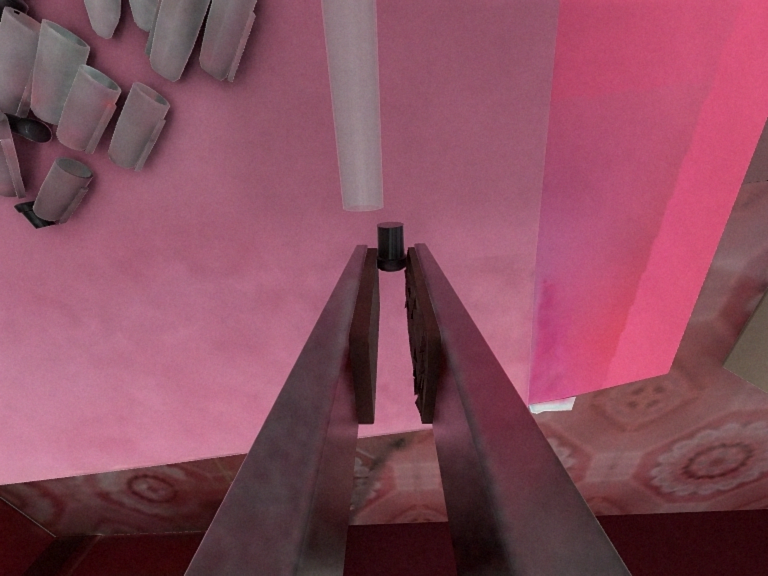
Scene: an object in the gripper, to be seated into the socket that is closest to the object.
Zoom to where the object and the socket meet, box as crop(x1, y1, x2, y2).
crop(310, 160, 440, 290)
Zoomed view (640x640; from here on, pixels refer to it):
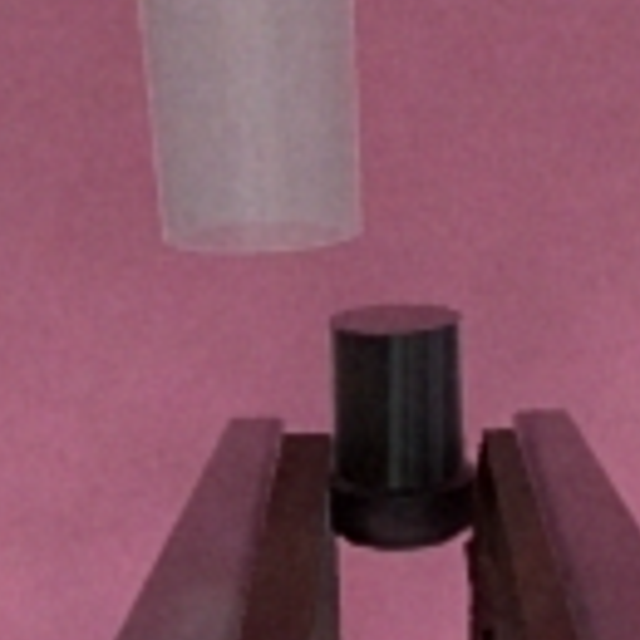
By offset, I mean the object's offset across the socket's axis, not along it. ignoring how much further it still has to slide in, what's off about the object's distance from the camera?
it's too far
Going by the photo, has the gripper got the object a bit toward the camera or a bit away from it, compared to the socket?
A bit away from the camera, 3.4 mm.
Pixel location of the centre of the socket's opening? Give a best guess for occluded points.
(262, 234)
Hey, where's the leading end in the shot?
(394, 317)
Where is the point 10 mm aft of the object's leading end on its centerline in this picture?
(400, 496)
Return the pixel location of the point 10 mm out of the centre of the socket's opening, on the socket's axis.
(276, 434)
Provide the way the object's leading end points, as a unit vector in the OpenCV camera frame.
[-0.05, -0.89, -0.45]
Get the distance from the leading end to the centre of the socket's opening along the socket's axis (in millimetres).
5.0
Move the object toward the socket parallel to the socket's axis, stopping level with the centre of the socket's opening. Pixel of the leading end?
(392, 217)
